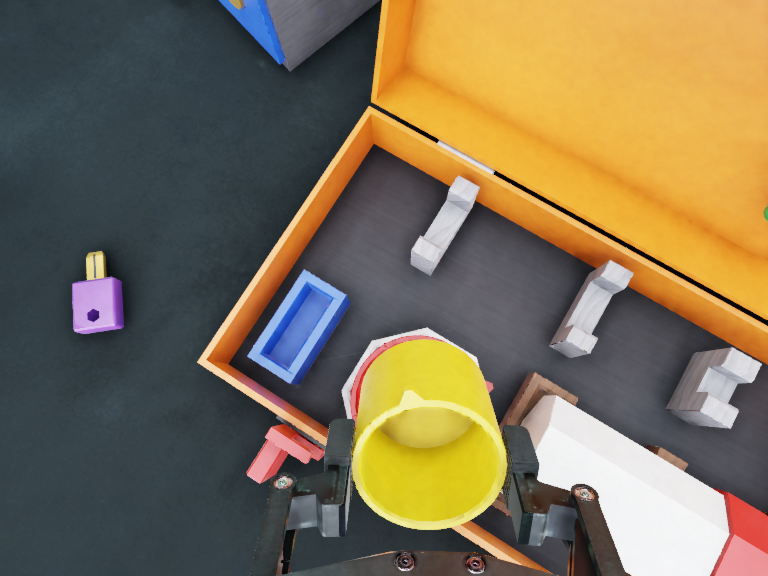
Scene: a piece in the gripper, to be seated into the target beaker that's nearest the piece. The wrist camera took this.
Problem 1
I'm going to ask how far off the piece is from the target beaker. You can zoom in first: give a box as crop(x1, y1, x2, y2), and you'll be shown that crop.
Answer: crop(290, 260, 570, 540)
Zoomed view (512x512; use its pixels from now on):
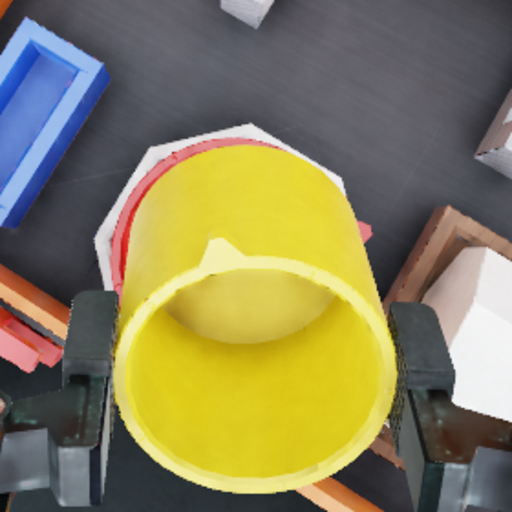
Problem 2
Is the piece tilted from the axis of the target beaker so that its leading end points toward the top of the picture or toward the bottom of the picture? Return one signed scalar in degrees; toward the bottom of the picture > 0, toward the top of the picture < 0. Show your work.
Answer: Leading end at [243, 249]
30 mm back along its center line: [250, 335]
If it were straight, that would be at [251, 248]
The difference has a component of 87.2 px toward the bottom of the picture
At about 5.71 px/mm, that's 87.2 / 5.71 = 15.3 mm
Its tail end leans asin(15.3 / 30) = 31° that way, so its leading end points toward the top of the picture
So: -31
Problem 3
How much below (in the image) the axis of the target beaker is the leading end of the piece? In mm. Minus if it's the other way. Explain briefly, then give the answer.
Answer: Leading end at [243, 249], target beaker at [233, 260]
Gap along the axis ≈ 18.5 mm
Pushed straight in, it lands at [240, 249]
Its miss has a component of 11.8 px toward the top of the picture
Scale that way ≈ 4.5 px/mm
Offset = 11.8 / 4.5 = 2.6 mm
So: -2.6
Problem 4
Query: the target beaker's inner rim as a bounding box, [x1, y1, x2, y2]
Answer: [123, 148, 345, 376]
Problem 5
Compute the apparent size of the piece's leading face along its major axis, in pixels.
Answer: 230 px
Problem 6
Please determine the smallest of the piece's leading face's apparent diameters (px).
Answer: 200 px
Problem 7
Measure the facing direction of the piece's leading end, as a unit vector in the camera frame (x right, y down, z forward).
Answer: [0.03, -0.33, 0.94]
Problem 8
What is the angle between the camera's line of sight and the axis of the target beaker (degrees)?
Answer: 2°
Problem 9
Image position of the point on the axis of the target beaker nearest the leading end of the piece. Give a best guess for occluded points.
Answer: [236, 261]
